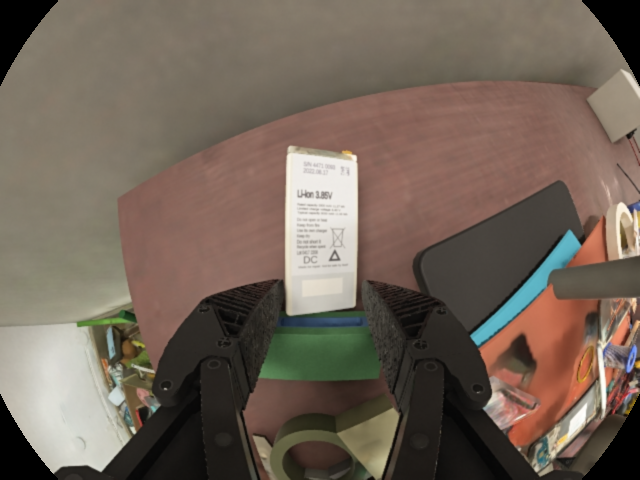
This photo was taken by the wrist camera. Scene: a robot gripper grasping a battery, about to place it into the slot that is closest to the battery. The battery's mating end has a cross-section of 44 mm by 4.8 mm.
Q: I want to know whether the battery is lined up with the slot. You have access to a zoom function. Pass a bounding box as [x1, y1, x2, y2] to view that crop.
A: [150, 70, 460, 380]
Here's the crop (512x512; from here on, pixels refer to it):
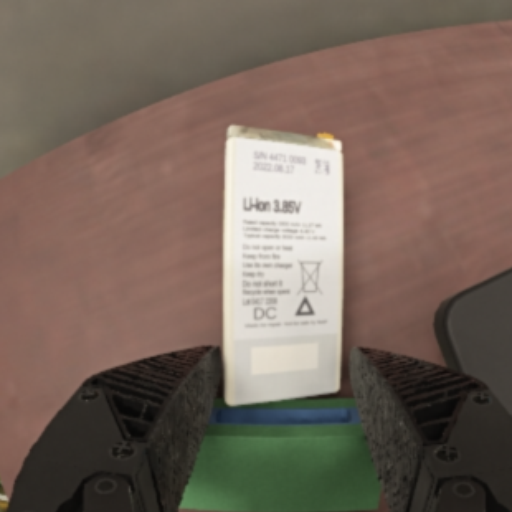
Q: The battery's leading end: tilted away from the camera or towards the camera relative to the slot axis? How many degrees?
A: 9° towards
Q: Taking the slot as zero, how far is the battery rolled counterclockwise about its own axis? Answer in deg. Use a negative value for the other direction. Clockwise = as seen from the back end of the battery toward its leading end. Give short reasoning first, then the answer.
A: Across its leading end, its midline runs from (225, 405) to (337, 391)
Matched to the slot, that would run from (223, 397) to (346, 398)
So it's rolled about 24° counterclockwise
=> 24
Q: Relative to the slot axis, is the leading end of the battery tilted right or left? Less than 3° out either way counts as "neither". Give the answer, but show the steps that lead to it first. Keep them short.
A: Leading end at (284, 398)
50 mm back along its center line: (286, 257)
If it were straight, that would be at (283, 258)
The difference has a component of 2.8 px right
At about 3.02 px/mm, that's 2.8 / 3.02 = 0.9 mm
Its back end leans asin(0.9 / 50) = 1° that way, so its leading end points left
=> neither
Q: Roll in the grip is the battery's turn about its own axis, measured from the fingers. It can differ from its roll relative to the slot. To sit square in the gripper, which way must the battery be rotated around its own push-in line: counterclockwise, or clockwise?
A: It must be rotated clockwise, by 23 degrees.
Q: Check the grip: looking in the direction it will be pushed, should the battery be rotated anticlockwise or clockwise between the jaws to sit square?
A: It should be rotated clockwise between the jaws.
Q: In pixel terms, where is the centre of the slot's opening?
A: (283, 416)
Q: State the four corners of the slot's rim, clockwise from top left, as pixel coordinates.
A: (218, 408), (349, 408), (353, 422), (213, 422)
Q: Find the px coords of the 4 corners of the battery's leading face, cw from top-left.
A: (223, 403), (334, 389), (341, 393), (227, 407)
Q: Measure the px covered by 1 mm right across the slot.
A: 2.7
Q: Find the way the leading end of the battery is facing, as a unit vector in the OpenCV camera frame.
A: [-0.01, 1.00, 0.04]
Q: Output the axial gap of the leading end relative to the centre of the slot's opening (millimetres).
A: 7.7
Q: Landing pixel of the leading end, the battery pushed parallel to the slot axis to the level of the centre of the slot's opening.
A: (285, 417)
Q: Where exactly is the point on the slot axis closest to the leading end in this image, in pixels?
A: (283, 398)
